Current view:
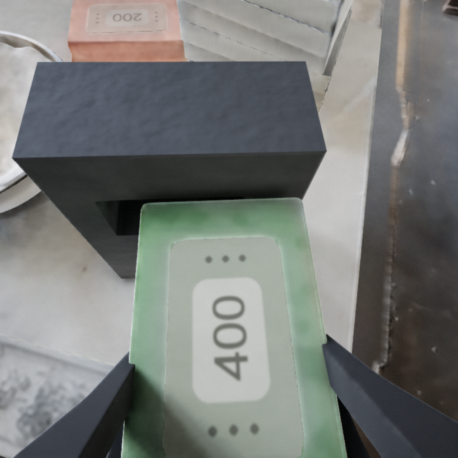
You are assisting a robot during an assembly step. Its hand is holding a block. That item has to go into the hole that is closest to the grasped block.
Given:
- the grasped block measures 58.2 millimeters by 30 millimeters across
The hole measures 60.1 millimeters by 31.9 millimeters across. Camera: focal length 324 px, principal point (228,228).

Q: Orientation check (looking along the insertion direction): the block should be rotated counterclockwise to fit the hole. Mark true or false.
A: False
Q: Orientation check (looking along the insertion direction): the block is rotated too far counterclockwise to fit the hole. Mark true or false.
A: True
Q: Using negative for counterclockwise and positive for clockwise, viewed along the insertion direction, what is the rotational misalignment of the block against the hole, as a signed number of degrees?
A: -2°
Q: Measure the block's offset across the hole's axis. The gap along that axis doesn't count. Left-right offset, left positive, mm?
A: -18 mm
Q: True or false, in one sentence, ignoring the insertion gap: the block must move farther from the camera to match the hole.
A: True, it must move farther from the camera.
